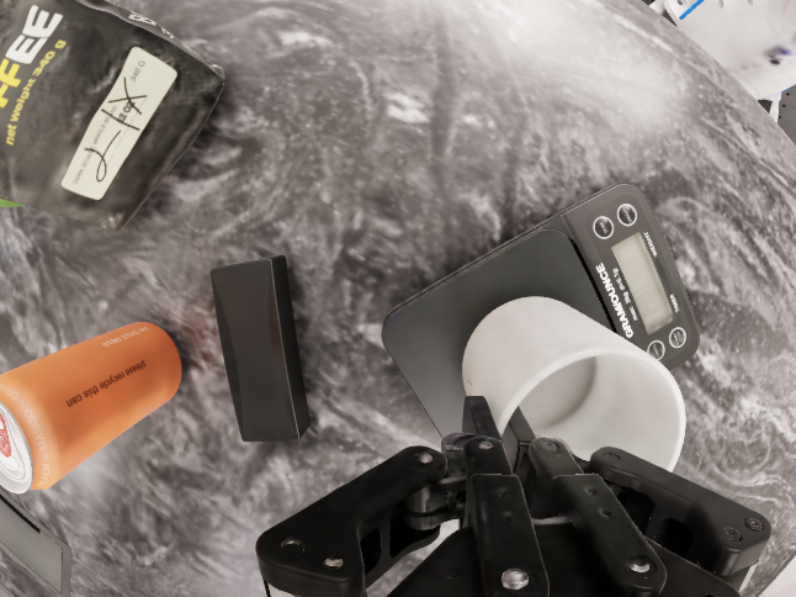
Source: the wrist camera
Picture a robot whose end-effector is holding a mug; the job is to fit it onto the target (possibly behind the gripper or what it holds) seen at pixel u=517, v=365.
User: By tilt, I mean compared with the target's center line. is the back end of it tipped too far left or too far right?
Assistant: right
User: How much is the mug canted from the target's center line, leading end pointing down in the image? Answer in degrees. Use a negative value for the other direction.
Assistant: -3
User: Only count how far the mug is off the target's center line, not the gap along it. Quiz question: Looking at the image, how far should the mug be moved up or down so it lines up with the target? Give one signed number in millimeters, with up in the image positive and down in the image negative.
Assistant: -4.5 mm
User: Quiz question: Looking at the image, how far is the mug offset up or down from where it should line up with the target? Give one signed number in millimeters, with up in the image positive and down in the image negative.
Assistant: +4.5 mm
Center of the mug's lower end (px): (531, 366)
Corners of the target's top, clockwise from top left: (370, 327), (559, 218), (641, 400), (474, 491)
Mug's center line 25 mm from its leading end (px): (544, 382)
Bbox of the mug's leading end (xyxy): [462, 296, 595, 429]
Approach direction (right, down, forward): [0.09, -0.33, 0.94]
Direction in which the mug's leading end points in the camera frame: [0.05, -0.39, 0.92]
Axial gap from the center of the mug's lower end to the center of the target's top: 17.9 mm
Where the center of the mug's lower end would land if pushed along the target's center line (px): (524, 358)
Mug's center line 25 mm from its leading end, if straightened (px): (542, 379)
